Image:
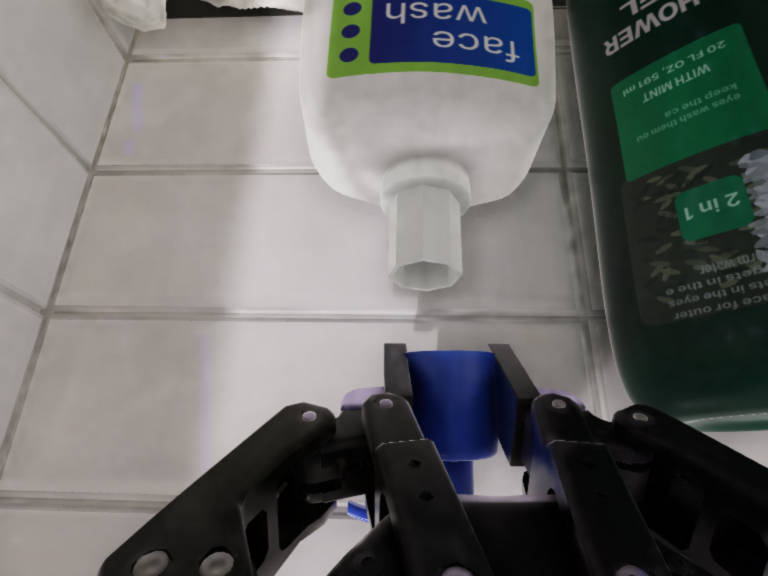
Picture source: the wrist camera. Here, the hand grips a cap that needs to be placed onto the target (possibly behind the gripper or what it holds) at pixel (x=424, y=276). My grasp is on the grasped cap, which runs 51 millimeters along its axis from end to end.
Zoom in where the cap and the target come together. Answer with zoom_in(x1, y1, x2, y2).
zoom_in(240, 196, 620, 576)
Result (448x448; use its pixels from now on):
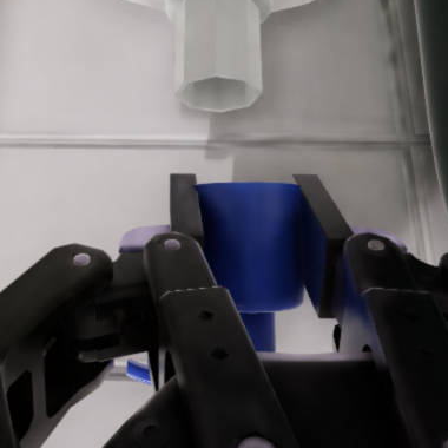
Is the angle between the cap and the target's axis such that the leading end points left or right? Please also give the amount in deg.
0°
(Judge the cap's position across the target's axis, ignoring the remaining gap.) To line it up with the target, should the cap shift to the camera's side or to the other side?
the camera's side
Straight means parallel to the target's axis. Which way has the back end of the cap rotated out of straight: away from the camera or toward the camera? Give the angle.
Away from the camera, 13°
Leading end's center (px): (245, 185)
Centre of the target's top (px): (218, 94)
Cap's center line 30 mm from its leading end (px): (247, 300)
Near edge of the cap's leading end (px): (246, 181)
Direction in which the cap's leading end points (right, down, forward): [0.00, -0.98, 0.19]
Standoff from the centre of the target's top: 26.4 mm
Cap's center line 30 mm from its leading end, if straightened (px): (247, 300)
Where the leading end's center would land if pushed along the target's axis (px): (243, 98)
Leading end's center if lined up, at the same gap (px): (218, 182)
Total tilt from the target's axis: 13°
